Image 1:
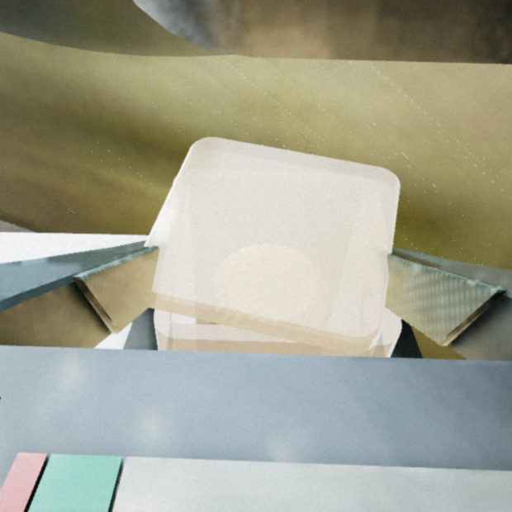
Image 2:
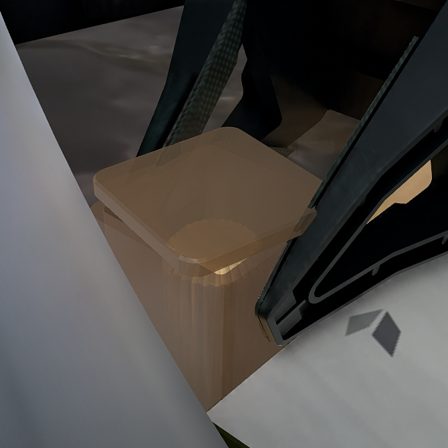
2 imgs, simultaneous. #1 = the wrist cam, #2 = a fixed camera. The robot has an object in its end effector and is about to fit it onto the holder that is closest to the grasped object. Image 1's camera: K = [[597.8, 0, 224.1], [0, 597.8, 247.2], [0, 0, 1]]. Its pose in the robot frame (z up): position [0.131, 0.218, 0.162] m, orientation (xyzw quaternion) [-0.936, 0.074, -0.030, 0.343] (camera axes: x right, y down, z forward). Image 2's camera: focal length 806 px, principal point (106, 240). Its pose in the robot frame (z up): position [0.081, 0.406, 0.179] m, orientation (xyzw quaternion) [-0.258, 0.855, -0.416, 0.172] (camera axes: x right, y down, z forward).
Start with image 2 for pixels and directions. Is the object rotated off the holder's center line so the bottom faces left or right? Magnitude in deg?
0.4° left
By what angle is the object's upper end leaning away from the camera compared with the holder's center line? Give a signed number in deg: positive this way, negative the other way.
0.5
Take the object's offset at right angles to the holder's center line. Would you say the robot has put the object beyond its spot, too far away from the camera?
No
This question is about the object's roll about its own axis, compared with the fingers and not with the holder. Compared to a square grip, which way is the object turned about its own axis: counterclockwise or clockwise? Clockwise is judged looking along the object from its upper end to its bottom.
Clockwise
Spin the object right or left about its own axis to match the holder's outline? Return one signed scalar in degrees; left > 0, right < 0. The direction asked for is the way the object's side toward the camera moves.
-12.9
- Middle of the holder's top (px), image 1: (276, 246)
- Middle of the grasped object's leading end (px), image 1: (273, 238)
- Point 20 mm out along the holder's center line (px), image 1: (285, 160)
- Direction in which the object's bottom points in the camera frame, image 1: [-0.01, 0.64, 0.77]
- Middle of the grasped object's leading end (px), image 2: (213, 200)
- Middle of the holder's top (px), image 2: (212, 205)
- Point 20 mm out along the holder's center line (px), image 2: (212, 121)
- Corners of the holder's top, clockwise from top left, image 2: (80, 210), (203, 139), (347, 200), (223, 291)
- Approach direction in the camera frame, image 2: [0.08, 0.80, 0.59]
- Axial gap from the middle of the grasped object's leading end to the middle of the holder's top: 1.8 mm
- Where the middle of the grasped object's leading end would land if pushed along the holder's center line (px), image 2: (213, 207)
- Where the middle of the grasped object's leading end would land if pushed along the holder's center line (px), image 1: (272, 244)
